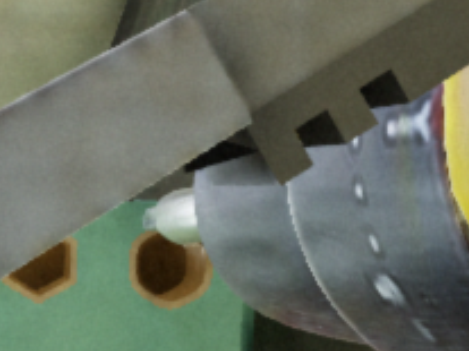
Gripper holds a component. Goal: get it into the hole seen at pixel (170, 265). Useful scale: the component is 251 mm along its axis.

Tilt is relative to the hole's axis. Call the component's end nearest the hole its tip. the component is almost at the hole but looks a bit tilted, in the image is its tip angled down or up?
its tip is angled down.
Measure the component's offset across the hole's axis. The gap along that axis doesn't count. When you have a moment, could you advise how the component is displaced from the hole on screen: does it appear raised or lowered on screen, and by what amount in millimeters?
Raised, 8.4 mm
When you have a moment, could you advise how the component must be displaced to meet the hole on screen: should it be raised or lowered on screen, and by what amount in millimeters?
Lowered, 8.4 mm
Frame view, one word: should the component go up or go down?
down
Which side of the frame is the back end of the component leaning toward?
Right
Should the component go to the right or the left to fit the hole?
It should go to the right.
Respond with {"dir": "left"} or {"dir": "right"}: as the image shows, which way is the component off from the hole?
{"dir": "left"}
